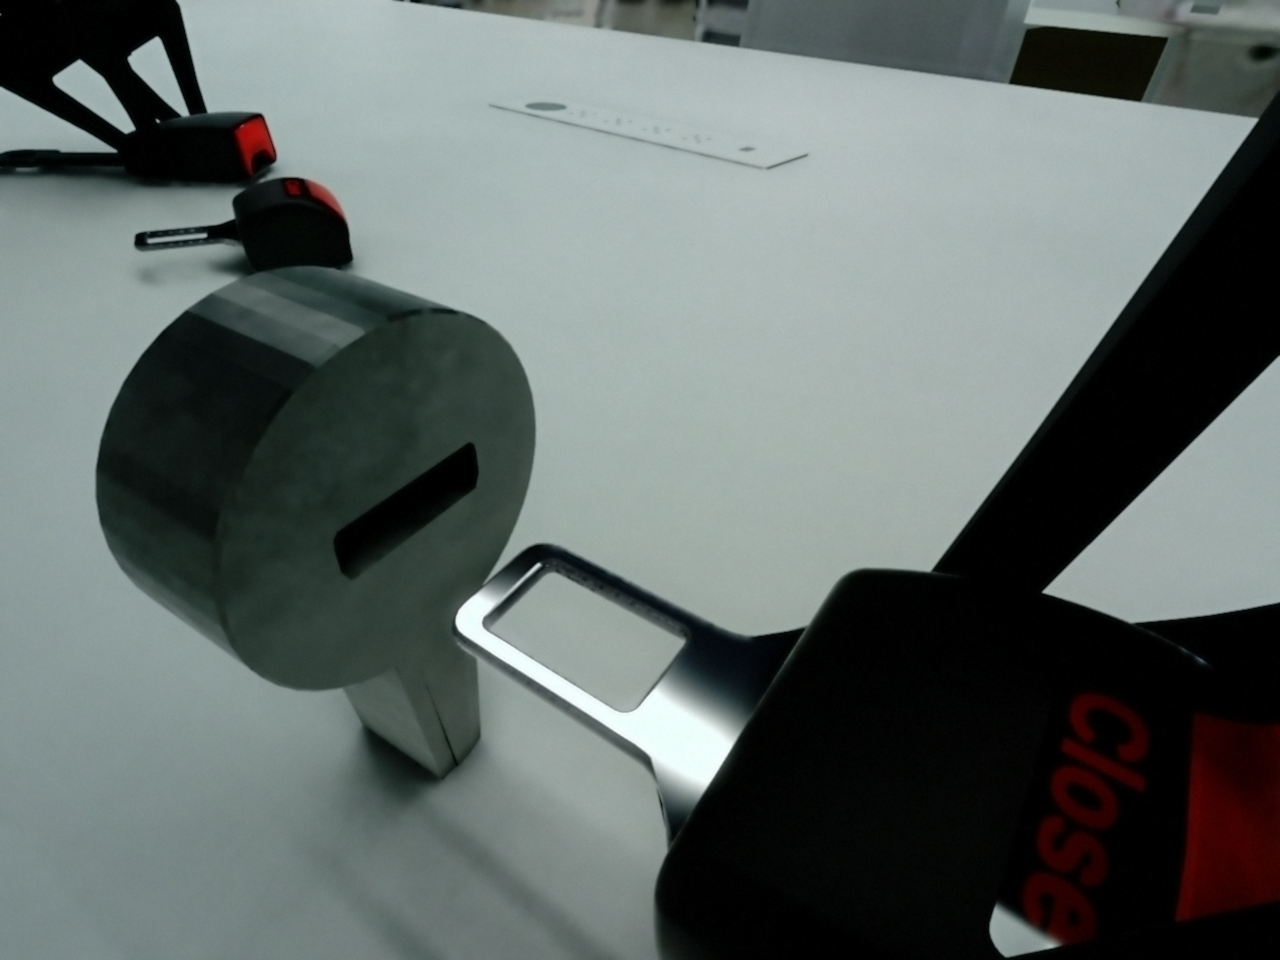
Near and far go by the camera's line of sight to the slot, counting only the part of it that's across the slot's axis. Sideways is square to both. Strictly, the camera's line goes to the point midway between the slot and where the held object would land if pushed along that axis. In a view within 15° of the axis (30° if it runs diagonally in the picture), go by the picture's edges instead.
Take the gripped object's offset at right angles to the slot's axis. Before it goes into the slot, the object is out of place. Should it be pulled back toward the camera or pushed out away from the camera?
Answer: Pulled back
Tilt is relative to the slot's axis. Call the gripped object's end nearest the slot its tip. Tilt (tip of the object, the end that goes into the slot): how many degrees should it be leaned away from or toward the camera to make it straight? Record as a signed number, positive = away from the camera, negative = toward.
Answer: -4°
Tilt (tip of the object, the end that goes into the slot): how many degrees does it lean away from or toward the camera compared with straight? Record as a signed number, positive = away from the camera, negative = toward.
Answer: 4°
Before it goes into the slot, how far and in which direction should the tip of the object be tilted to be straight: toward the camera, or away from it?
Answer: 4° toward the camera
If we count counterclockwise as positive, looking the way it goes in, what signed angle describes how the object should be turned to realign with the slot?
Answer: -5°
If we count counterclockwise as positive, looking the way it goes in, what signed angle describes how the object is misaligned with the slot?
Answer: 5°
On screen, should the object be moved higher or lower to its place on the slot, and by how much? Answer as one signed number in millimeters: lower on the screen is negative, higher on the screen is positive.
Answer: +4.1 mm
